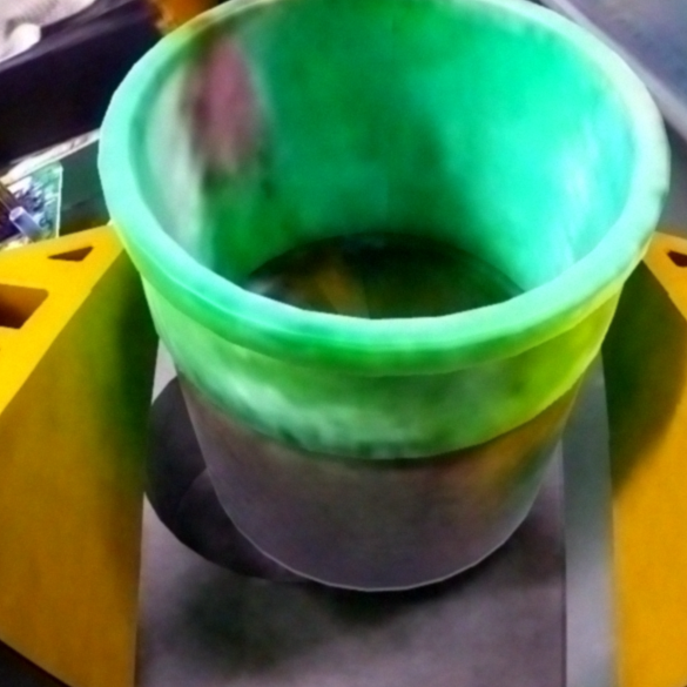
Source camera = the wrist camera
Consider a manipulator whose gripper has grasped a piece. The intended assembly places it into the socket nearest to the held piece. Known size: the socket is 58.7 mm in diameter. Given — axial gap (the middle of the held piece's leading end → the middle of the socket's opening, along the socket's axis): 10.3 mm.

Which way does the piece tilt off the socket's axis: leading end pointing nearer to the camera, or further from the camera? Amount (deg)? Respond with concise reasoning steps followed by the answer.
Leading end at (376, 434)
50 mm back along its center line: (382, 245)
If it were straight, that would be at (386, 197)
The difference has a component of 42.7 px nearer to the camera
At about 4.89 px/mm, that's 42.7 / 4.89 = 8.7 mm
Its tail end leans asin(8.7 / 50) = 10° that way, so its leading end points further from the camera
=> Further, 10°
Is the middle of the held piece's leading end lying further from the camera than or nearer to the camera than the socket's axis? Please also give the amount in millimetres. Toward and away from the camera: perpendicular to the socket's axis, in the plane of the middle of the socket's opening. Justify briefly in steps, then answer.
Leading end at (376, 434), socket at (297, 442)
Gap along the axis ≈ 10.3 mm
Pushed straight in, it lands at (375, 467)
Its miss has a component of 25.9 px nearer to the camera
Scale that way ≈ 4.34 px/mm
Offset = 25.9 / 4.34 = 6.0 mm
=> Nearer, 6.0 mm
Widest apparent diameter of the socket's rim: 321 px
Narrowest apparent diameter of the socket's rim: 248 px
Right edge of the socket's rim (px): (459, 437)
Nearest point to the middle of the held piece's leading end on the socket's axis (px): (295, 408)
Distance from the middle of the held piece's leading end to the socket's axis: 15.0 mm
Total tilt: 10°
